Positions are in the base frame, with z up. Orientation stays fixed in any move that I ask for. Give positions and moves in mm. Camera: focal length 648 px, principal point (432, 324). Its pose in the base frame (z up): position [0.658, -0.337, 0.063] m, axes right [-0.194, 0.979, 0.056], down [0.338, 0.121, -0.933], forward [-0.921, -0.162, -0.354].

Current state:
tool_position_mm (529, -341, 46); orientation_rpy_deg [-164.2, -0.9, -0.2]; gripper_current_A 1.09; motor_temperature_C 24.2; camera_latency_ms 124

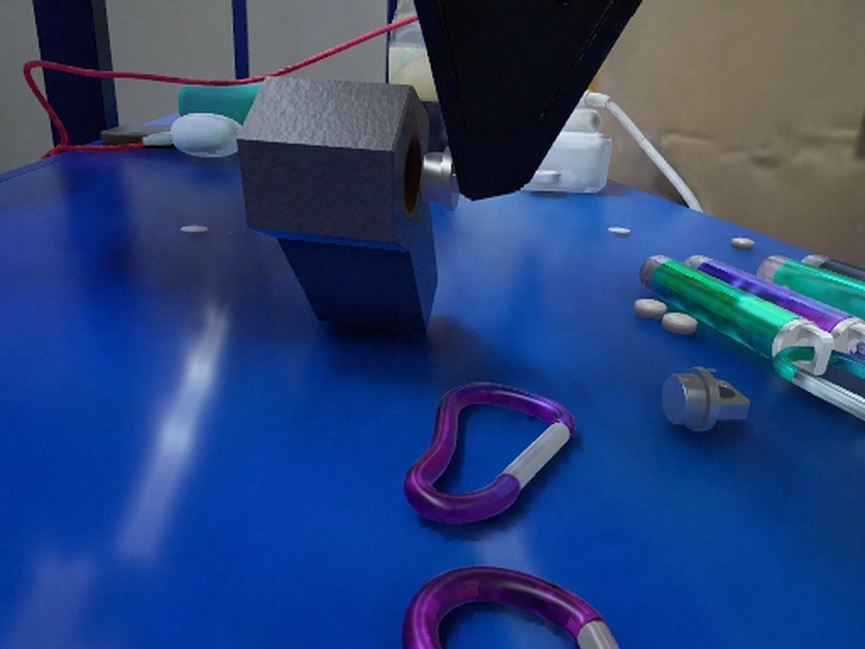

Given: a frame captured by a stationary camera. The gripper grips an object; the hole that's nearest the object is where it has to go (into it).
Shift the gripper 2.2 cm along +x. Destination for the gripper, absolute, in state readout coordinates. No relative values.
(551, -341, 46)
